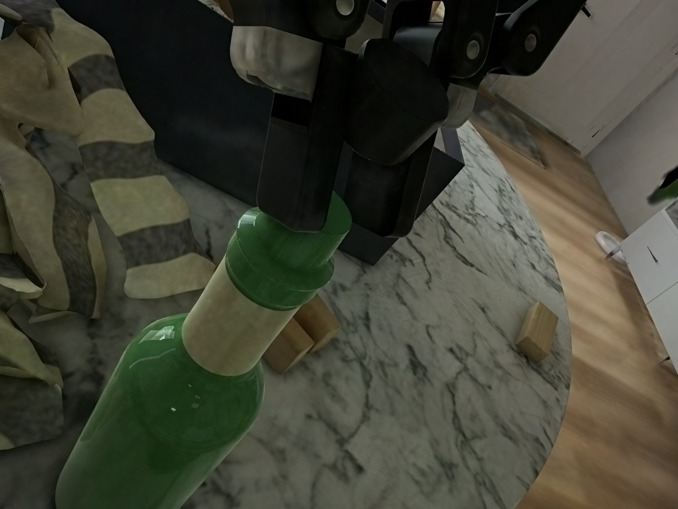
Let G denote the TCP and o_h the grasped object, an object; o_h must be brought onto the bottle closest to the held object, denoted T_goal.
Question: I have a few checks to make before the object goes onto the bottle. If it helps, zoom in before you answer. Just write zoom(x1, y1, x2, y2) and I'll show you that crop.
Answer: zoom(240, 0, 530, 290)
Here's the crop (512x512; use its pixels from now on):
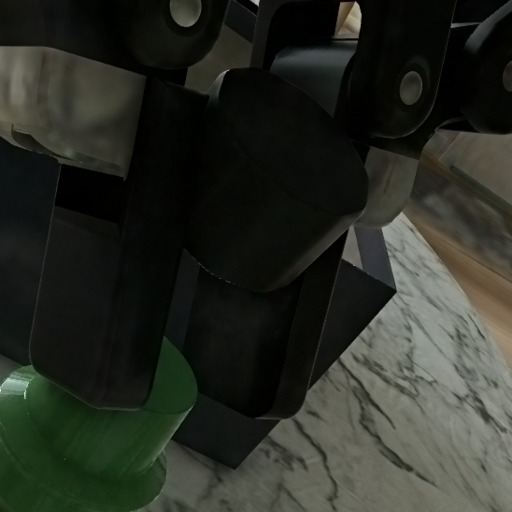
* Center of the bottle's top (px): [136, 359]
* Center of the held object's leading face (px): [224, 220]
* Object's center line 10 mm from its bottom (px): [273, 166]
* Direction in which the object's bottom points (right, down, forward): [-0.54, 0.47, 0.70]
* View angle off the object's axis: 57 degrees
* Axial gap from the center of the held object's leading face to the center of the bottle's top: 22 mm
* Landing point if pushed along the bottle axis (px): [138, 345]
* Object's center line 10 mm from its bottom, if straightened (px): [269, 154]
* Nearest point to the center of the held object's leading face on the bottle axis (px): [224, 232]
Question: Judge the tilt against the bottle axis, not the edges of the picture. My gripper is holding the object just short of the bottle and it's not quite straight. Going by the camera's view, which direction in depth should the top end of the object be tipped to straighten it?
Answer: Away from the camera
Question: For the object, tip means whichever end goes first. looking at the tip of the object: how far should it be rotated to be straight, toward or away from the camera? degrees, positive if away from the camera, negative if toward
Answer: -11°
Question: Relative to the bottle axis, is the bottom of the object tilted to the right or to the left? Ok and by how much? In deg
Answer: 6 degrees left
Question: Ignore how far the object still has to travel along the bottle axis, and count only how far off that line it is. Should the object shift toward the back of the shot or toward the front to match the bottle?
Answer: Toward the front
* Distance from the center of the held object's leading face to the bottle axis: 3 mm
